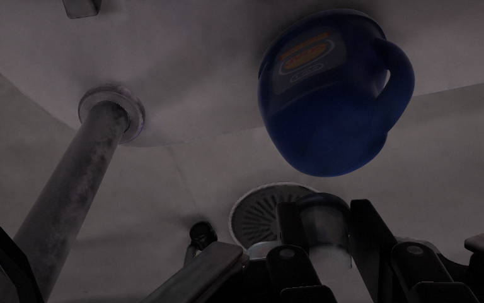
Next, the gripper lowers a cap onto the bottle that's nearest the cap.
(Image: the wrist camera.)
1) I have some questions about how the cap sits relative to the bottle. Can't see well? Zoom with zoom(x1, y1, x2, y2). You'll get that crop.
zoom(220, 93, 430, 303)
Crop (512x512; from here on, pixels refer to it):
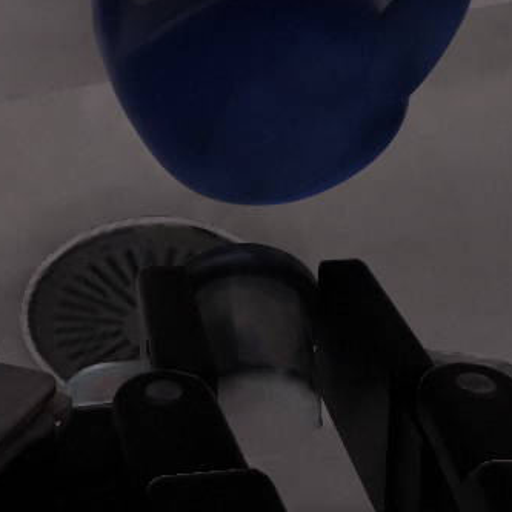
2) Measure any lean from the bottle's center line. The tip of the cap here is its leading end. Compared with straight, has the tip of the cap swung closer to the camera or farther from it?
farther
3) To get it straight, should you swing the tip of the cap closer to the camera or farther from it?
closer
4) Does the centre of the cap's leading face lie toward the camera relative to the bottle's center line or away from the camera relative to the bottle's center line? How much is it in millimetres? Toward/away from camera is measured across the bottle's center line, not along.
away, 13.5 mm
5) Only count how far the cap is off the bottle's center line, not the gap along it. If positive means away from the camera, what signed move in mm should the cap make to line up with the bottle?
-13.5 mm
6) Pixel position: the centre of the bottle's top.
(277, 145)
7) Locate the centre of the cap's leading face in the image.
(239, 303)
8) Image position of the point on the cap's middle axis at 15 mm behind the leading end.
(249, 371)
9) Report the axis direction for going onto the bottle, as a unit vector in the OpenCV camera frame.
[0.06, -0.59, 0.81]
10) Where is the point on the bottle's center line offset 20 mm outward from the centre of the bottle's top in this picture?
(291, 221)
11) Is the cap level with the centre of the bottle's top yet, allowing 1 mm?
no
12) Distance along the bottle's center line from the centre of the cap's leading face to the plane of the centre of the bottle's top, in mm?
22.8 mm
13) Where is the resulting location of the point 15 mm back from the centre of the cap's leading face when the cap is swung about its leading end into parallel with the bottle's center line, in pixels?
(247, 373)
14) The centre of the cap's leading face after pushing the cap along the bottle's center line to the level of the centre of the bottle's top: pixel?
(229, 214)
